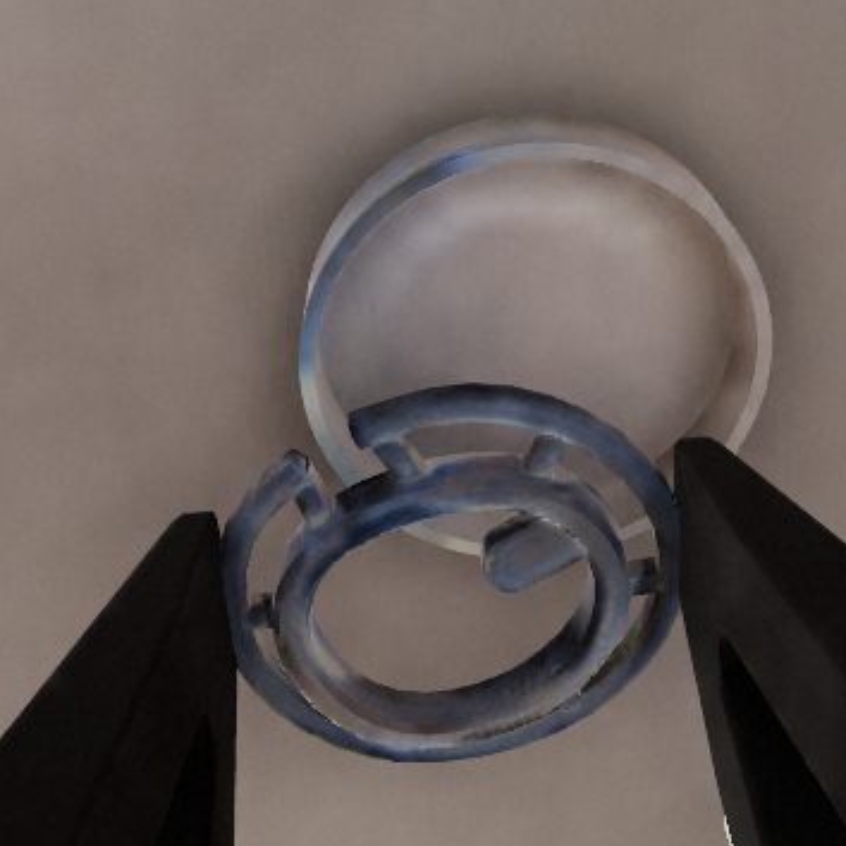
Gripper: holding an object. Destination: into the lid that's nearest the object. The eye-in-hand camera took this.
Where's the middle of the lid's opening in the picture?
[536, 363]
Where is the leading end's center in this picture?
[443, 573]
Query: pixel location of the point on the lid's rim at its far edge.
[562, 545]
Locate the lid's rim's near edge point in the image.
[507, 158]
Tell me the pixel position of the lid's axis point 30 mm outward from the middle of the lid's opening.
[582, 558]
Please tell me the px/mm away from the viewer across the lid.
8.7
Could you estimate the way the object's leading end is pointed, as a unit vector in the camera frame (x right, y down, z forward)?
[-0.05, -0.44, 0.90]
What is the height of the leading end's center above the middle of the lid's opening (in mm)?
27
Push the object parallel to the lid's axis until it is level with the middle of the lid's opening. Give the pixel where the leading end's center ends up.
[428, 396]
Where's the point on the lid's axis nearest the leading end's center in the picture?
[576, 534]
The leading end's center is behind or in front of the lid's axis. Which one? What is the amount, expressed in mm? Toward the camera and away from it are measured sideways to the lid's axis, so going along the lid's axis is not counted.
2 mm behind
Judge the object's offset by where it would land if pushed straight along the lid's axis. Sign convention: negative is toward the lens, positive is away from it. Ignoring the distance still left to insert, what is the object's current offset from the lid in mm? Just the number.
2
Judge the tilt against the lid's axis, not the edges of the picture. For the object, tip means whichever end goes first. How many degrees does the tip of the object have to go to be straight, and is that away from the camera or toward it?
6.5°, away from the camera
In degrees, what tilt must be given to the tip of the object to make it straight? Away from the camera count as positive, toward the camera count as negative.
+6.5°
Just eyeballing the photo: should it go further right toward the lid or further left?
It should go further right.
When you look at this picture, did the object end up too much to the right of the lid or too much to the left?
left
